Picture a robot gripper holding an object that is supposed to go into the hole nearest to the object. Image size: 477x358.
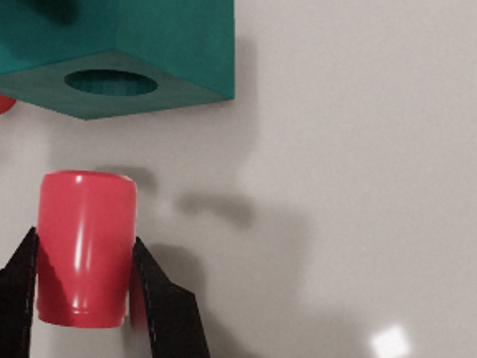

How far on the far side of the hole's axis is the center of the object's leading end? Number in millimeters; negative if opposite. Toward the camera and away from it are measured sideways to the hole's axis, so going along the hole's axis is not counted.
-5.5
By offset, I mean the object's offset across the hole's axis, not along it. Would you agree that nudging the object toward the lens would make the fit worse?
Yes
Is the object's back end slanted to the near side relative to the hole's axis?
No
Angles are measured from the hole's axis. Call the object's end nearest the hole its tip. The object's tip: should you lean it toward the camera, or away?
away
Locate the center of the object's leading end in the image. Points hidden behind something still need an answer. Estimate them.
(89, 174)
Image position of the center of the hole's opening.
(110, 83)
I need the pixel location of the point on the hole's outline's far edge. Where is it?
(109, 95)
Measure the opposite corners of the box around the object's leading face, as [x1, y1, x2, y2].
[43, 168, 136, 178]
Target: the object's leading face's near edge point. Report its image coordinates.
(89, 170)
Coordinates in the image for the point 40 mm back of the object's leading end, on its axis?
(80, 314)
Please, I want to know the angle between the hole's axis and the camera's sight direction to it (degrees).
74 degrees
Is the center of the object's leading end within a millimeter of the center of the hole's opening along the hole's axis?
No
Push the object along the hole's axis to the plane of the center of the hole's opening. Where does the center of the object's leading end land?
(96, 77)
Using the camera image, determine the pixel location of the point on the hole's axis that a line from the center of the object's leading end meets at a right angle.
(104, 177)
